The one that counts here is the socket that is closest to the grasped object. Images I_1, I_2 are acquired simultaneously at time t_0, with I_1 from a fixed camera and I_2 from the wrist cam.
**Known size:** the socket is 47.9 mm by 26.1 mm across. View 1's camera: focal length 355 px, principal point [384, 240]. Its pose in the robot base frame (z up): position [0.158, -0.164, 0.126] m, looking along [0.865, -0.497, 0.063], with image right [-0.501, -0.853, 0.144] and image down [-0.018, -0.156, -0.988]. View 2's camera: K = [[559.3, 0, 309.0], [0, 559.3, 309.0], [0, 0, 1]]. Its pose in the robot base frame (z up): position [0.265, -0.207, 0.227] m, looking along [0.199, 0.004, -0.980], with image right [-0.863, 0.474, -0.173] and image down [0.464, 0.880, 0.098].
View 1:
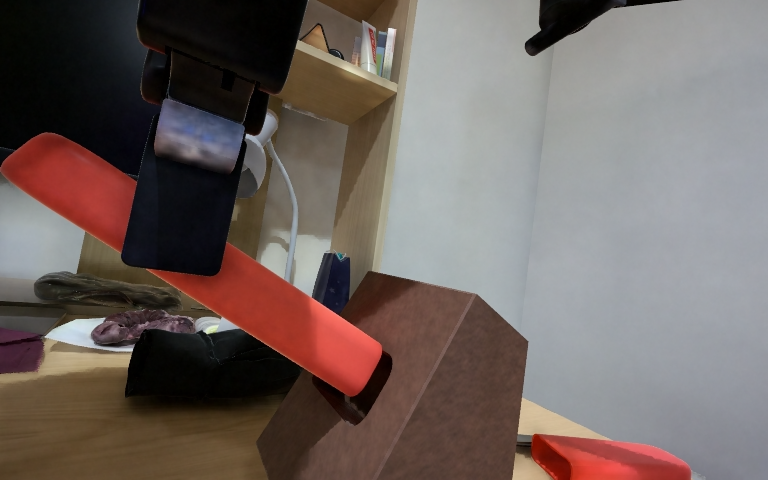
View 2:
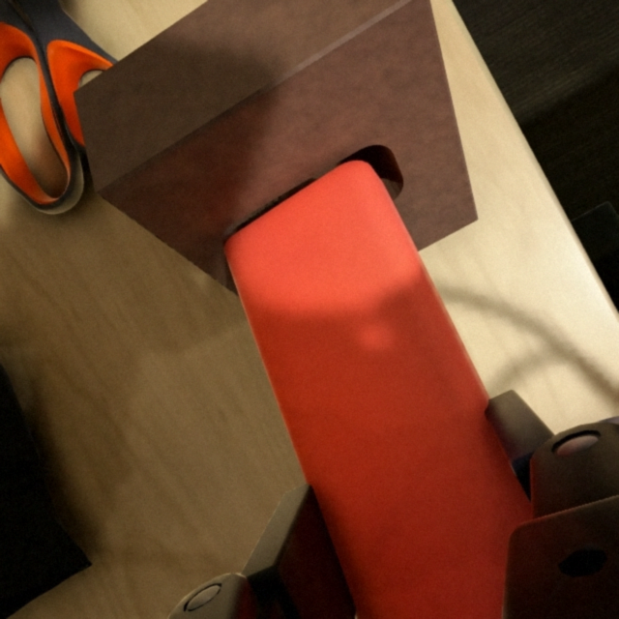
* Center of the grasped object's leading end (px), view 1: [345, 359]
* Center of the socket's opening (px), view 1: [348, 370]
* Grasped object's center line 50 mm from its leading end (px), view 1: [234, 288]
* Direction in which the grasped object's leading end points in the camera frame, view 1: [0.69, 0.60, 0.40]
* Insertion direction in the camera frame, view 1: [0.69, 0.60, 0.41]
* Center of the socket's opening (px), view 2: [314, 213]
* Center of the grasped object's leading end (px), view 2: [303, 218]
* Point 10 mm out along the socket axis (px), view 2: [328, 243]
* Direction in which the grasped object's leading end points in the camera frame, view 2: [-0.32, -0.83, 0.46]
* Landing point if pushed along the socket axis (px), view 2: [301, 213]
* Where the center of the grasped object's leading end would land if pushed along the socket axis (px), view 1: [349, 361]
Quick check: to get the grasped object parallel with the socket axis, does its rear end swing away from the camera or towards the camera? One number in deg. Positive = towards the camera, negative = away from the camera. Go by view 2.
0
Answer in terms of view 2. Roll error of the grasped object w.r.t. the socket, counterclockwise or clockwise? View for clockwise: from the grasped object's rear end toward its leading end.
Counterclockwise
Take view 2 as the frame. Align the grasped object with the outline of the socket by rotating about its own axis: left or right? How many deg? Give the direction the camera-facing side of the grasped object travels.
Right, 6°
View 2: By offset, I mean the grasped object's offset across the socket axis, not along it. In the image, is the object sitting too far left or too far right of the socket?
Left
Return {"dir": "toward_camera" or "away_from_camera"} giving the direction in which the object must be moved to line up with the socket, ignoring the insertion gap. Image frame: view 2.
{"dir": "away_from_camera"}
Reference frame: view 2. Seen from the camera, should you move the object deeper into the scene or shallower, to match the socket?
Deeper
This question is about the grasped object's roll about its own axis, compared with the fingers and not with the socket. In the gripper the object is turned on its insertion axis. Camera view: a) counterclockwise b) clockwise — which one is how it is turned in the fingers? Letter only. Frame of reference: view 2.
a
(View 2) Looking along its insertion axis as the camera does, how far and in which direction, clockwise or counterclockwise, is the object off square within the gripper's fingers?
It's 7° counterclockwise off square in the fingers.
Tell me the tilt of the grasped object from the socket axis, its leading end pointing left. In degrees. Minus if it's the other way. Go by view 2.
-1
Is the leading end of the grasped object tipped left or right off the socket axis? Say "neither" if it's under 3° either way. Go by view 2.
neither
